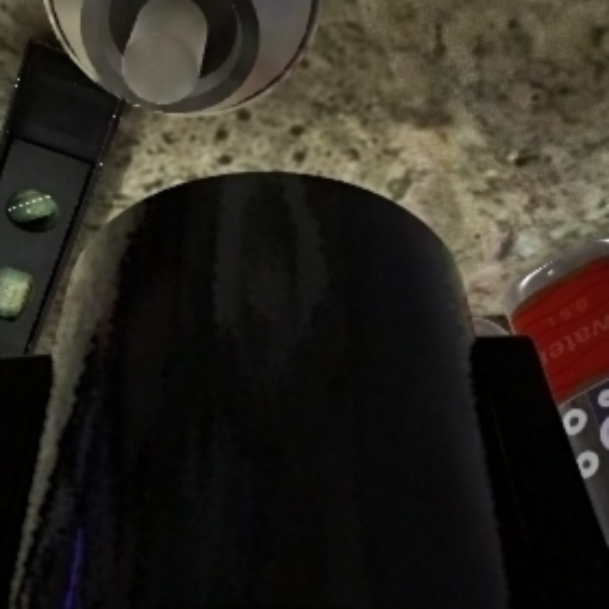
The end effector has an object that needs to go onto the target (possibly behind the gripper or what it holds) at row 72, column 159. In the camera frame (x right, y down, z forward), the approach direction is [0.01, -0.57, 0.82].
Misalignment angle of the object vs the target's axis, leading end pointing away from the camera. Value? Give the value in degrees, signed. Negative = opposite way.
-6

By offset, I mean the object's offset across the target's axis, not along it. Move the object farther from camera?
No

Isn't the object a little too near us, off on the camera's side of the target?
No
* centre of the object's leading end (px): (266, 322)
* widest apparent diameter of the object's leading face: 398 px
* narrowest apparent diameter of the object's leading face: 262 px
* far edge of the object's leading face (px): (242, 432)
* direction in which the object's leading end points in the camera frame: [0.00, -0.65, 0.76]
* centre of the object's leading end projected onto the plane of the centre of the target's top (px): (268, 178)
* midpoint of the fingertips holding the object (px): (266, 379)

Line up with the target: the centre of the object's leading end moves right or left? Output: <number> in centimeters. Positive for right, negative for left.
-1.92

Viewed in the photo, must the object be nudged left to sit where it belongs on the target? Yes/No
Yes
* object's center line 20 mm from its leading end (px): (265, 459)
